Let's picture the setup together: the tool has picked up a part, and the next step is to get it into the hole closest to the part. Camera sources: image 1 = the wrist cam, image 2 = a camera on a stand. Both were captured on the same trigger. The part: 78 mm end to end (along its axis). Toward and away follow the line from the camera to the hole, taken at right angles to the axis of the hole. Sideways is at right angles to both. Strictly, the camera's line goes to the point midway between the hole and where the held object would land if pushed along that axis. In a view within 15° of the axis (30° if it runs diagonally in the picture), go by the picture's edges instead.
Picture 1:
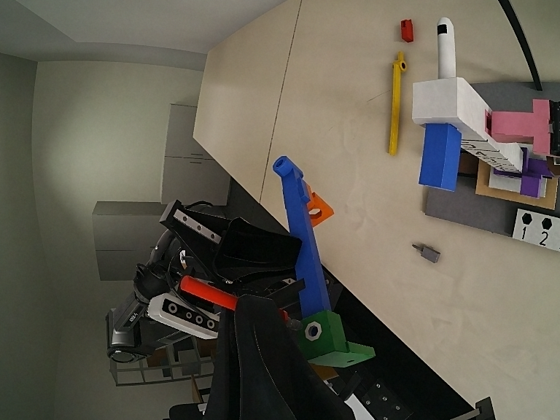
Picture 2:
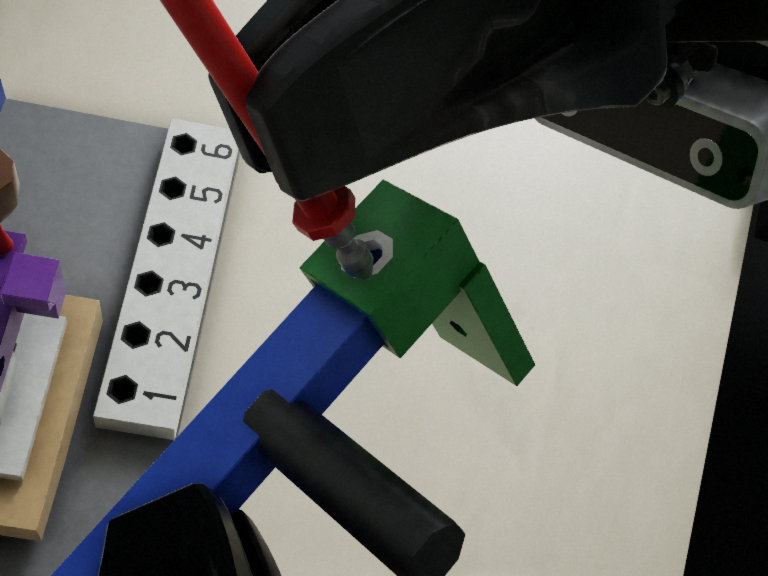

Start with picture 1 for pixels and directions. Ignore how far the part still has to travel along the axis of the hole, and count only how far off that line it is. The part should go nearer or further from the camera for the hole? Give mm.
Nearer, 7.3 mm.
